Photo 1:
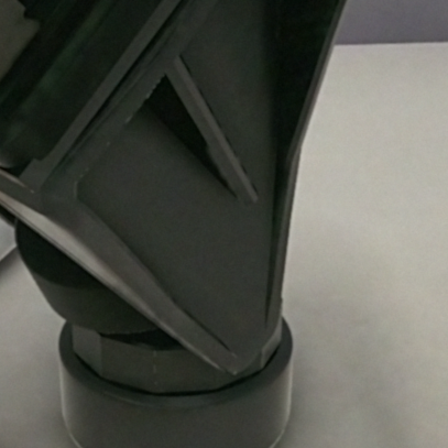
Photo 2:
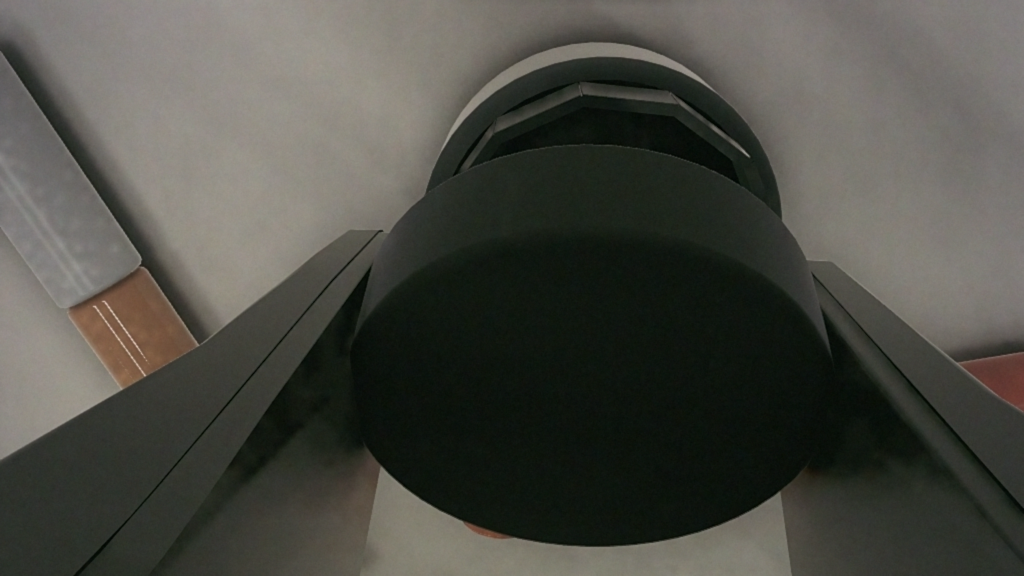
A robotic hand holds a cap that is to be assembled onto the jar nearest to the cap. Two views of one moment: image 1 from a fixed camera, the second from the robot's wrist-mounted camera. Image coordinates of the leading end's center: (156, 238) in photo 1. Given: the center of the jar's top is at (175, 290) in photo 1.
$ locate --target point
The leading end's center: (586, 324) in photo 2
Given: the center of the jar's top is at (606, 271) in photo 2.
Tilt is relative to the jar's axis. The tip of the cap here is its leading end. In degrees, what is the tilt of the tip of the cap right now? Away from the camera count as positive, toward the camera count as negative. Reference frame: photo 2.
-21.9°
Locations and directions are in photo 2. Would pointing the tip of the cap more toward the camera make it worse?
Yes
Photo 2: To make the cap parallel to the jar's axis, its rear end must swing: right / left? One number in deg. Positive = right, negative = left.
6.5
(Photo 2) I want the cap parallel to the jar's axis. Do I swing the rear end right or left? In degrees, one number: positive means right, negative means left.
6.5
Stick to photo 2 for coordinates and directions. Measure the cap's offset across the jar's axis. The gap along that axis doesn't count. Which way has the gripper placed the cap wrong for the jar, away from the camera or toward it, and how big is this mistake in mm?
Away from the camera, 2 mm.
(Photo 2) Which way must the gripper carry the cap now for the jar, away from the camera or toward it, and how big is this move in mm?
Toward the camera, 2 mm.
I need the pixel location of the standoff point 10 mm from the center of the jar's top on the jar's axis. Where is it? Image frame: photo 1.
(174, 245)
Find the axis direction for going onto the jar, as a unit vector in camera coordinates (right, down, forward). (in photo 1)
[0.01, 0.88, 0.48]
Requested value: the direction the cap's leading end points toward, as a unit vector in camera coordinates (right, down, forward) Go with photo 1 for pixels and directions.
[0.33, 0.71, 0.63]
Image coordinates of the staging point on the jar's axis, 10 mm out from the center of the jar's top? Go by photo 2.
(612, 302)
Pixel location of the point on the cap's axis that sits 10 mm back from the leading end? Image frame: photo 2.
(585, 396)
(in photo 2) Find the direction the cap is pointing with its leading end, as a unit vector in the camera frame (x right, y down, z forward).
[0.07, -0.69, 0.72]
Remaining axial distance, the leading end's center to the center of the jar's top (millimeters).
11 mm
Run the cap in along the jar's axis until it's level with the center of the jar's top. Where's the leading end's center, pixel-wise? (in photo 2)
(581, 288)
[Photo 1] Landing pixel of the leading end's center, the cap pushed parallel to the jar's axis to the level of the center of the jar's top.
(157, 288)
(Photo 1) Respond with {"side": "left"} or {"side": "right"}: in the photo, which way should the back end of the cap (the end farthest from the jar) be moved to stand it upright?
{"side": "right"}
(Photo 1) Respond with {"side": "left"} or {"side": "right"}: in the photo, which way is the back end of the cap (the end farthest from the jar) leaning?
{"side": "left"}
